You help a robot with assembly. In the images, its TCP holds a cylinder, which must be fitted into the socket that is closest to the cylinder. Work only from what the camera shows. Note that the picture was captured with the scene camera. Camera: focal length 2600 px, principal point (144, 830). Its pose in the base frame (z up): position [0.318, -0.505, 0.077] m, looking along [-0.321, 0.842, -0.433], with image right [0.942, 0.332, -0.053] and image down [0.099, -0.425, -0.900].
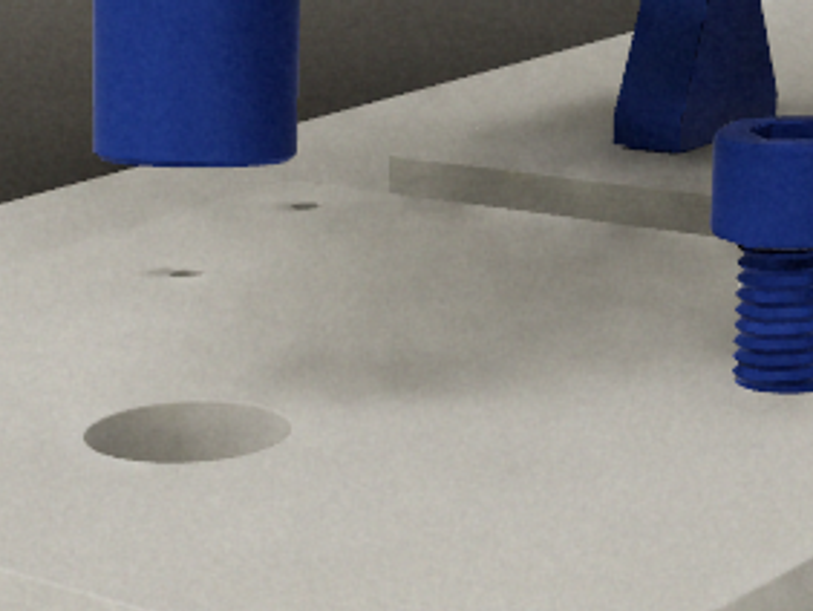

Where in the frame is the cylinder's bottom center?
(195, 158)

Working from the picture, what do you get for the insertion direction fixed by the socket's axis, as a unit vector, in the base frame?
[0.00, 0.00, -1.00]

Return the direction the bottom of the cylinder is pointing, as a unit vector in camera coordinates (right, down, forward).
[-0.01, 0.94, 0.34]

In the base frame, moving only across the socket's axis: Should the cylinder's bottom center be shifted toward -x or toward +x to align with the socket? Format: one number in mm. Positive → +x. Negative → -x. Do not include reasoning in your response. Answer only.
-1

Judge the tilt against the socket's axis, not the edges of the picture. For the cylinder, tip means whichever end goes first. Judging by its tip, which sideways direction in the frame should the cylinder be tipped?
Right

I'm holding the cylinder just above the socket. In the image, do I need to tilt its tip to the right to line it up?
Yes

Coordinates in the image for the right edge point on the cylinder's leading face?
(296, 159)

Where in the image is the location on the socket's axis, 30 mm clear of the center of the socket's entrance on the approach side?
(169, 47)

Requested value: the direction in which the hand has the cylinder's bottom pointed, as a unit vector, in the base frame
[-0.02, -0.12, -0.99]

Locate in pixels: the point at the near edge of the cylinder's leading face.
(196, 168)

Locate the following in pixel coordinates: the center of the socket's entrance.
(187, 429)

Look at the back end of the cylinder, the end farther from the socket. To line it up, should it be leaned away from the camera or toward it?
Toward it

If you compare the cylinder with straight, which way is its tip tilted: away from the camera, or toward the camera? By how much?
Toward the camera, 6 degrees

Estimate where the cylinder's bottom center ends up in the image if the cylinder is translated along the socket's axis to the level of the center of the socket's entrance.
(206, 423)

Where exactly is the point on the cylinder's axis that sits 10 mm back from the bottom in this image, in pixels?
(196, 24)
